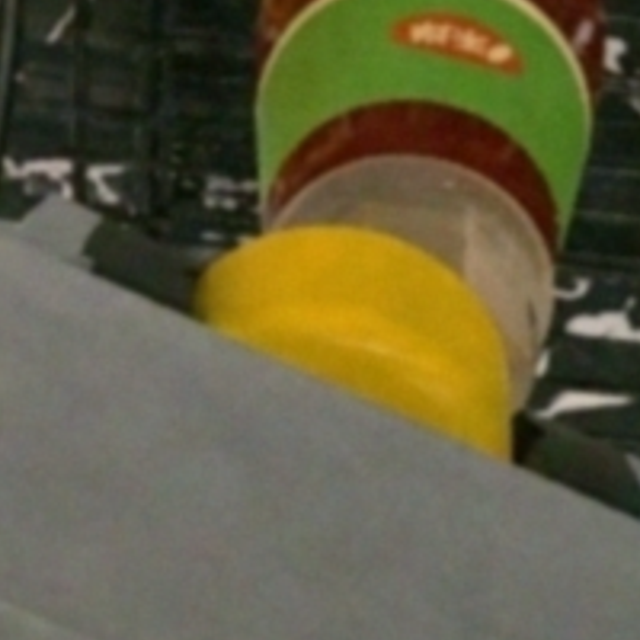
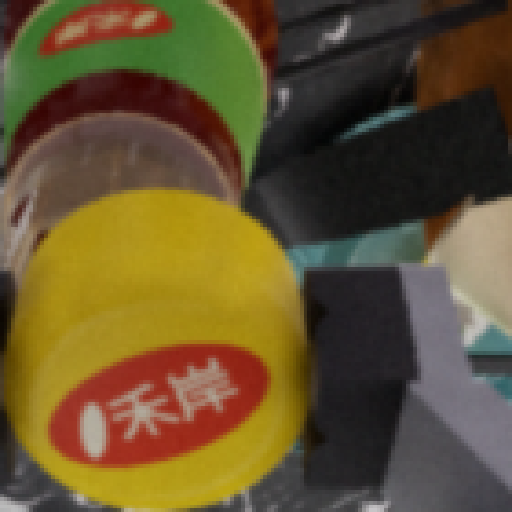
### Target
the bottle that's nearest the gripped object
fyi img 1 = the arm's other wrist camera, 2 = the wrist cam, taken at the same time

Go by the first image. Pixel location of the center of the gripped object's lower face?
(334, 380)
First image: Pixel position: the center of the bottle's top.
(394, 389)
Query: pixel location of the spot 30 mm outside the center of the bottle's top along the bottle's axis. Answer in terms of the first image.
(370, 613)
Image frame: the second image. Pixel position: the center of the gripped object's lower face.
(159, 313)
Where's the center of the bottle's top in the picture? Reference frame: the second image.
(109, 300)
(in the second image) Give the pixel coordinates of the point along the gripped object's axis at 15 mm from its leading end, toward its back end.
(156, 395)
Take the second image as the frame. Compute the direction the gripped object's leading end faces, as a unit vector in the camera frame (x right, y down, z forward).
[0.08, -0.47, 0.88]
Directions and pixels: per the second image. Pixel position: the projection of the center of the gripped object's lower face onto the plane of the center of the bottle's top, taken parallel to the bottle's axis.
(160, 300)
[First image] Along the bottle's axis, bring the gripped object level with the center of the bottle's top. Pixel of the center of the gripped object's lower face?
(337, 364)
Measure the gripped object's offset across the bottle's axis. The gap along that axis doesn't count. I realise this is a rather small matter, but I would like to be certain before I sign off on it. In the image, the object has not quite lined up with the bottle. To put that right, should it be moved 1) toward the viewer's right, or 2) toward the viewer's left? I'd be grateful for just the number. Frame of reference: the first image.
1
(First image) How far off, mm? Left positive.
5 mm
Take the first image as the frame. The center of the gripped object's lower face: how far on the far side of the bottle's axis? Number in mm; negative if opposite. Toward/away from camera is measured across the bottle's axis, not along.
-2
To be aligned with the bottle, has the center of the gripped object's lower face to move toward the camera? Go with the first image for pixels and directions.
No
